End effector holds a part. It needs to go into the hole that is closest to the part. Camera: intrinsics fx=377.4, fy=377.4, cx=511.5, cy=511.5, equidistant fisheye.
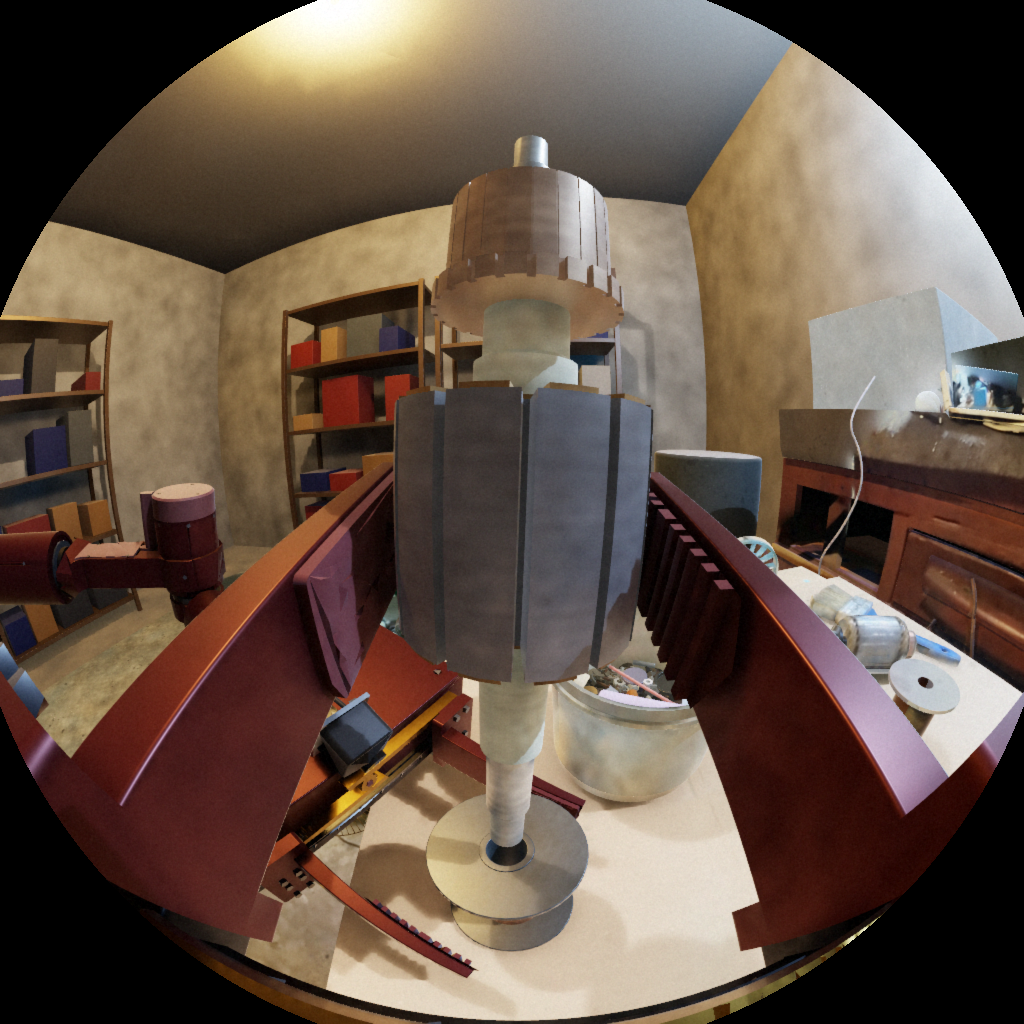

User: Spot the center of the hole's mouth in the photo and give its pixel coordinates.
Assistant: [506, 849]

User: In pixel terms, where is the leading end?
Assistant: [506, 836]

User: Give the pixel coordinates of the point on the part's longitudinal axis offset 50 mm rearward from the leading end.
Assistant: [511, 728]

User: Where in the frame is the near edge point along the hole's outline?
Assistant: [508, 865]

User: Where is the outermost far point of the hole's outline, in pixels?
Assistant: [505, 833]

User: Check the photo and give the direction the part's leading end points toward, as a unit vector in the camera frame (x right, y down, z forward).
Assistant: [-0.03, 0.99, 0.16]

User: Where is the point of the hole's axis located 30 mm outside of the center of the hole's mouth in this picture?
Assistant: [502, 807]

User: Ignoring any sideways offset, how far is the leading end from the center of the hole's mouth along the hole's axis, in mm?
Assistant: 14.6 mm

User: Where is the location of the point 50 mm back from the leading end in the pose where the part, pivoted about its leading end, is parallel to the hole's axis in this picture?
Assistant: [498, 736]

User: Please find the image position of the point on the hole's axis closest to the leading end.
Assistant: [504, 830]

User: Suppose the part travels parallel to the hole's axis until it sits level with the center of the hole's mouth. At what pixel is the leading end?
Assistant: [508, 854]

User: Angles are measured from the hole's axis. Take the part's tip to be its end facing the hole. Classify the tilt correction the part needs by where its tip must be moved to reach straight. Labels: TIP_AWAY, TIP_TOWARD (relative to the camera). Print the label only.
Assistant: TIP_AWAY

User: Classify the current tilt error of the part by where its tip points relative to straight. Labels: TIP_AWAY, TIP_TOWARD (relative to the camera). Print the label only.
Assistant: TIP_TOWARD

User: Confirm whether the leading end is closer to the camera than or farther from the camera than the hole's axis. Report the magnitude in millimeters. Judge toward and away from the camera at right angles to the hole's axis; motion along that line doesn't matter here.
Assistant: Closer, 2.1 mm

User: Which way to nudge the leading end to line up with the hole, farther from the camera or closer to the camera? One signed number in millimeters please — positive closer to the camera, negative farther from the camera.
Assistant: -2.1

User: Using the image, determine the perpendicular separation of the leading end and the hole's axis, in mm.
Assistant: 2.1 mm
